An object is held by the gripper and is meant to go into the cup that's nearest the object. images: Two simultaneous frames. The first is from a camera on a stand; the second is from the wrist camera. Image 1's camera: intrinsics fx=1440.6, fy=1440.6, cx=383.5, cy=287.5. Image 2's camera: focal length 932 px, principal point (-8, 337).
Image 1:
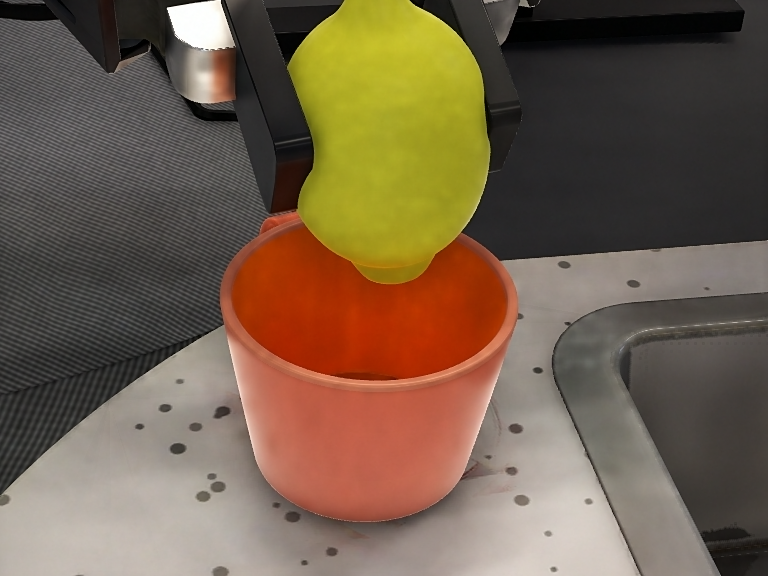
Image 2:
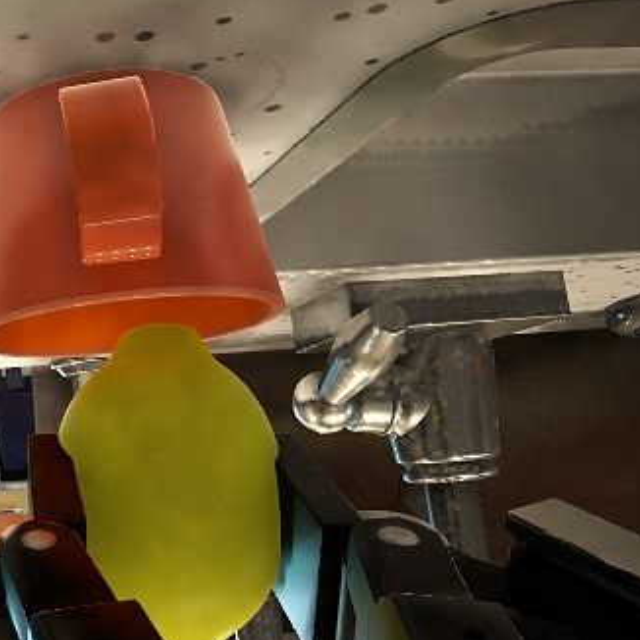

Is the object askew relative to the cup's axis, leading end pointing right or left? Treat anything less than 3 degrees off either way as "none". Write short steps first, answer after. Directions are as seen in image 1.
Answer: Leading end at (394, 273)
50 mm back along its center line: (378, 38)
If it were straight, that would be at (409, 43)
The difference has a component of 31.1 px left
At about 5.63 px/mm, that's 31.1 / 5.63 = 5.5 mm
Its rear end leans asin(5.5 / 50) = 6° that way, so its leading end points right
Answer: Right

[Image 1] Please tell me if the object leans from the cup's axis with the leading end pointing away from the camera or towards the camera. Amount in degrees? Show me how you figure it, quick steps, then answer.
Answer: If it were straight, the object would be seen about 54° from end-on
It's seen about 57° from end-on
Its rear end leans 57 - 54 = 3° away from the camera, so its leading end points towards the camera
Answer: Towards, 3 degrees

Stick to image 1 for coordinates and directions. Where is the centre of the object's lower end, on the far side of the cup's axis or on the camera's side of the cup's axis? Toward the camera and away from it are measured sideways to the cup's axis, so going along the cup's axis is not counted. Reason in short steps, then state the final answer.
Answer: Image 1: leading end at (394, 273), cup at (369, 290)
Image 2: leading end at (159, 326), cup at (122, 331)
Let g be the gap along the axis, d the offset away from image 1's camera, and s the offset to the right in image 1
s ≈ 4.5 mm
In image 1 it looks 3.6 mm out along the axis: 0.81 g + 0.59 d - 0.01 s = 3.6
In image 2 it looks -0.1 mm out along the axis: 0.99 g - 0.15 d + 0.08 s = -0.1
Solving: g = 0.4 mm, d = 5.6 mm
Answer: Far side
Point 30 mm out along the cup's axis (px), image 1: (377, 157)
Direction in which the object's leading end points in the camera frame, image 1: [0.06, 0.83, 0.55]
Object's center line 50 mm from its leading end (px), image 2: (171, 615)
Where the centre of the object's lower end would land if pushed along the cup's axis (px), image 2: (159, 324)
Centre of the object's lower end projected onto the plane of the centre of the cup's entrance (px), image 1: (394, 274)

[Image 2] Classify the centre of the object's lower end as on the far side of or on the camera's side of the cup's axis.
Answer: Camera's side

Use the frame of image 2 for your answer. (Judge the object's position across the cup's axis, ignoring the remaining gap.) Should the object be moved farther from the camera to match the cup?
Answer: Yes
